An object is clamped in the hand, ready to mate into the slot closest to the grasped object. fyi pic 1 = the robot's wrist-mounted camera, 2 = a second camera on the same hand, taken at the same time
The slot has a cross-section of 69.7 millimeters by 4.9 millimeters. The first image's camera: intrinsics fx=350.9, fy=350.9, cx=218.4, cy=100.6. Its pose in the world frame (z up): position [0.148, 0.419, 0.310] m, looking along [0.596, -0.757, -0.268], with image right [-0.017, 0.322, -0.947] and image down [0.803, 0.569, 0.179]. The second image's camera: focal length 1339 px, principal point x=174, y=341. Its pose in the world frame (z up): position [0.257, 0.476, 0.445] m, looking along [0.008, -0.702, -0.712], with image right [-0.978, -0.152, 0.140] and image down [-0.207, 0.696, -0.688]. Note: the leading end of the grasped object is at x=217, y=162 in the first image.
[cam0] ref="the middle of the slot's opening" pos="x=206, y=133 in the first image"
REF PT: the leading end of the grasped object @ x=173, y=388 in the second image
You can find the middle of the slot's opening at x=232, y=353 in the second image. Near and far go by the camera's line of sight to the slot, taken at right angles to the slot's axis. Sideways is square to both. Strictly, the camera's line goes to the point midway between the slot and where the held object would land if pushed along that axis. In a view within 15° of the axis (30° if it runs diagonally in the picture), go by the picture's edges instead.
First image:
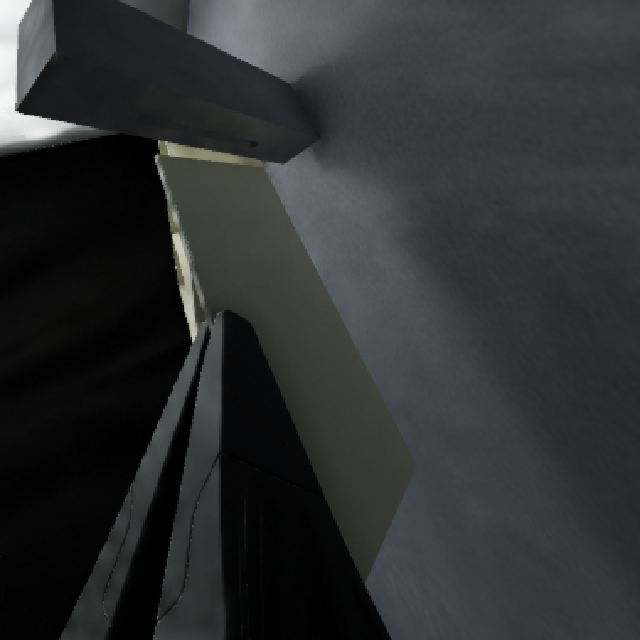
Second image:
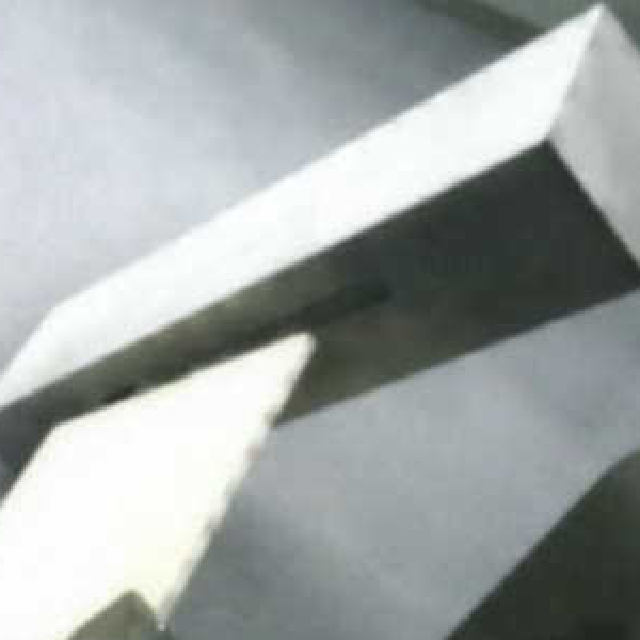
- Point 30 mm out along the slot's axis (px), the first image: x=228, y=198
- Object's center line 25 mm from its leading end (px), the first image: x=240, y=217
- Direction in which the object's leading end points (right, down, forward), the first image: [-0.37, -0.75, 0.55]
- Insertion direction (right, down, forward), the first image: [-0.31, -0.76, 0.57]
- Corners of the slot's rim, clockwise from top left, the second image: x=101, y=399, x=375, y=274, x=393, y=296, x=117, y=417
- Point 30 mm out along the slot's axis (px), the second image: x=161, y=469
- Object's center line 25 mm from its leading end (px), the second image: x=107, y=495
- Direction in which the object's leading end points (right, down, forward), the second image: [0.42, -0.66, 0.62]
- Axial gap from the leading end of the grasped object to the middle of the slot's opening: 11 mm
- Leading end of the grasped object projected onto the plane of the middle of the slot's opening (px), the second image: x=199, y=347
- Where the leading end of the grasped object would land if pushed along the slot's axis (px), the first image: x=209, y=140
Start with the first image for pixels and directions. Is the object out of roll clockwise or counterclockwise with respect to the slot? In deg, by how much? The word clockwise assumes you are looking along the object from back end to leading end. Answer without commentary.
1.1° clockwise
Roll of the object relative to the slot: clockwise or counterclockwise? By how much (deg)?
1.1° clockwise
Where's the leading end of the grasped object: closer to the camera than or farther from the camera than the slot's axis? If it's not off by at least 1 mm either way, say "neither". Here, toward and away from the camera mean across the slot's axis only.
Farther
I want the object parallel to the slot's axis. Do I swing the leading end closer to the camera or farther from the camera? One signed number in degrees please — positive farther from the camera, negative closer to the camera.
1.2
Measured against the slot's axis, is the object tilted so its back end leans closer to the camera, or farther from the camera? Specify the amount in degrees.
1.2° farther
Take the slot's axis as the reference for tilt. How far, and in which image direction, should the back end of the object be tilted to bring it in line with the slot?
3.8° to the left
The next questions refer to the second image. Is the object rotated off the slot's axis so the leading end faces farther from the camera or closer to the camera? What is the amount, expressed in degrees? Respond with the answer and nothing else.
3.9° closer
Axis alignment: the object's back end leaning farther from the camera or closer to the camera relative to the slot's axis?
Farther
